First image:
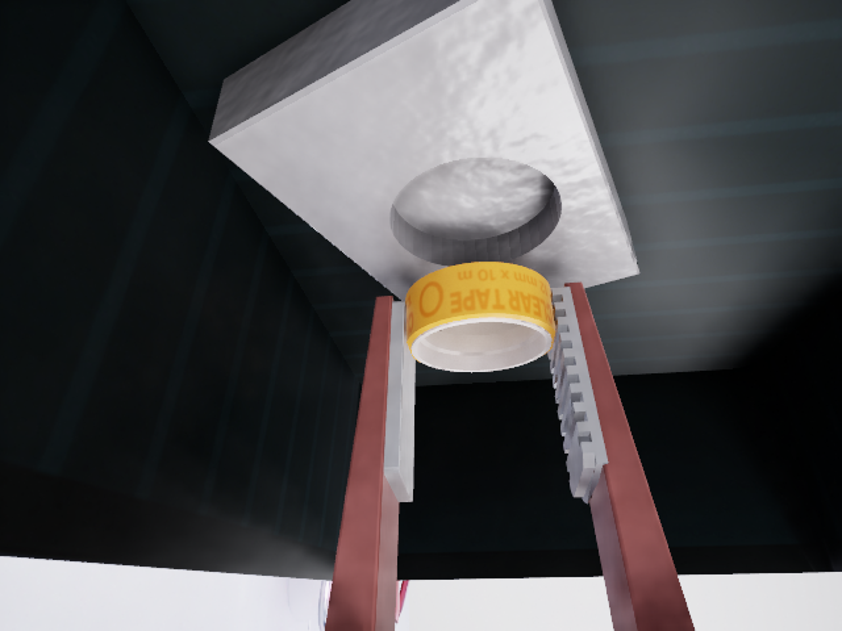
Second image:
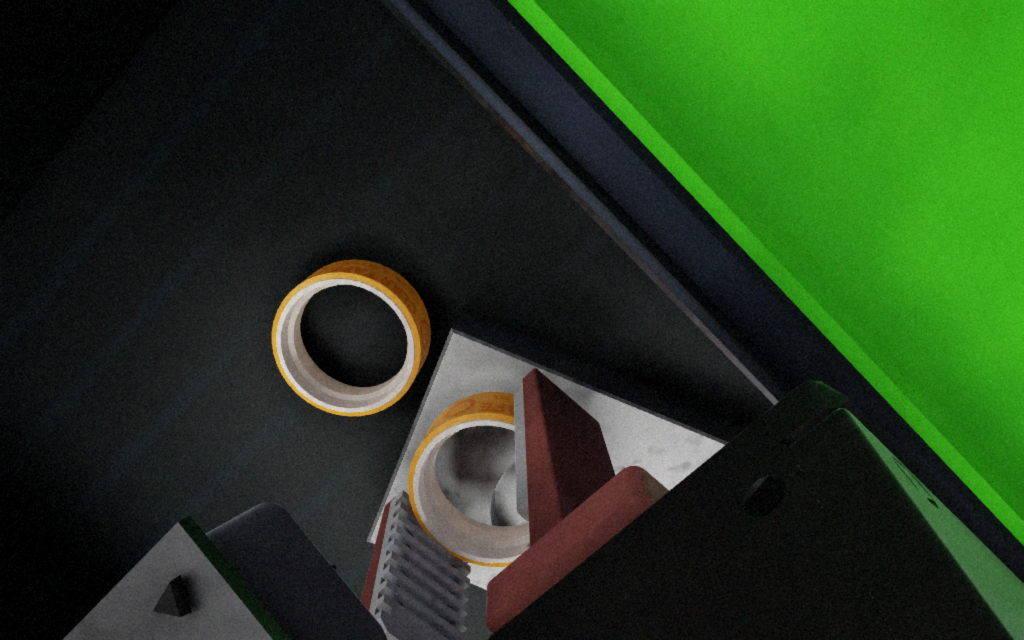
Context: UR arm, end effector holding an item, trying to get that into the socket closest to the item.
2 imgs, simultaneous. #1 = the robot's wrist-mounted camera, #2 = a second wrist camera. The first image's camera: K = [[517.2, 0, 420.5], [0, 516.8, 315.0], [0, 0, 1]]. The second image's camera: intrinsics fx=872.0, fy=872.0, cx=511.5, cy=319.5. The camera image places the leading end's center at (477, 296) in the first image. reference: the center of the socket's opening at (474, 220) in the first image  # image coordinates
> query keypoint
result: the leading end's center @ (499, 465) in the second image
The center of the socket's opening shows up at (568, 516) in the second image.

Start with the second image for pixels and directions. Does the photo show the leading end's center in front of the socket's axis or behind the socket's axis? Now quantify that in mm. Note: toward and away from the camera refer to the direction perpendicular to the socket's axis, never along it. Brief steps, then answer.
The second image: leading end at (499, 465), socket at (568, 516)
The first image: leading end at (477, 296), socket at (474, 220)
Let g be the gap along the axis, d the offset away from the second image's camera, and s the offset to the right in the second image
s ≈ -16.8 mm
In the second image it looks -9.4 mm out along the axis: 0.5 g + 0.86 d + 0.07 s = -9.4
In the first image it looks 18.0 mm out along the axis: 0.78 g - 0.36 d - 0.51 s = 18.0
Solving: g = 6.1 mm, d = -13.1 mm
Answer: In front, 13.1 mm

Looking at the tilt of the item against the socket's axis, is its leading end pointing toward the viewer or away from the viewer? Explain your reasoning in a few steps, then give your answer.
Leading end at (499, 465)
10 mm back along its center line: (492, 485)
If it were straight, that would be at (494, 487)
The difference has a component of 1.3 px toward the viewer
At about 4.32 px/mm, that's 1.3 / 4.32 = 0.3 mm
Its back end leans asin(0.3 / 10) = 2° that way, so its leading end points away from the viewer
Answer: Away

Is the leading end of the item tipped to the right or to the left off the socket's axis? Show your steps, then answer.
Leading end at (499, 465)
10 mm back along its center line: (492, 485)
If it were straight, that would be at (494, 487)
The difference has a component of 1.8 px to the left
At about 4.84 px/mm, that's 1.8 / 4.84 = 0.4 mm
Its back end leans asin(0.4 / 10) = 2° that way, so its leading end points to the right
Answer: Right

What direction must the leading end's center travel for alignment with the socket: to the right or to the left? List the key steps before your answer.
Leading end at (499, 465), socket at (568, 516)
Gap along the axis ≈ 6.1 mm
Pushed straight in, it lands at (502, 452)
Its miss has a component of 74.8 px to the left
Scale that way ≈ 4.44 px/mm
Offset = 74.8 / 4.44 = 16.8 mm
Answer: Right
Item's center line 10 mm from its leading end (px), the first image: (479, 334)
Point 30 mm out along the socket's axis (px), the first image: (485, 350)
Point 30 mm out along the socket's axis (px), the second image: (562, 595)
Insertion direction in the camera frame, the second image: [0.10, -0.30, 0.95]
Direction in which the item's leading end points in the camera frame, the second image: [0.13, -0.27, 0.95]
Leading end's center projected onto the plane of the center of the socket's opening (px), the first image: (475, 275)

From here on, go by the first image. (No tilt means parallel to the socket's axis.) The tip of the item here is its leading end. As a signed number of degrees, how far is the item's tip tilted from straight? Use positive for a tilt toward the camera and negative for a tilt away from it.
+3°

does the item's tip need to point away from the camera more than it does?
yes
